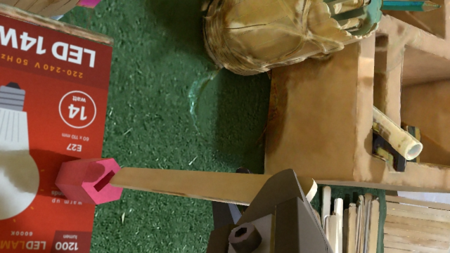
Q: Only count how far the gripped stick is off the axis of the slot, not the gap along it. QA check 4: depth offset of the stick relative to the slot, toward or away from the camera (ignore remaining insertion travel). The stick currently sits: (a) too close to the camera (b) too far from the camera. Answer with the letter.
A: b
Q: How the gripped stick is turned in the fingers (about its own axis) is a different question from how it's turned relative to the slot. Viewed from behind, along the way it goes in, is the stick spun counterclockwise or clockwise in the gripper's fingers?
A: counterclockwise
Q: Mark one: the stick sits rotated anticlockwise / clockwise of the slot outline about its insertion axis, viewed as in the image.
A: anticlockwise
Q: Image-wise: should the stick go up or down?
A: Down
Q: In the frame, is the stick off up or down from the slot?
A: up
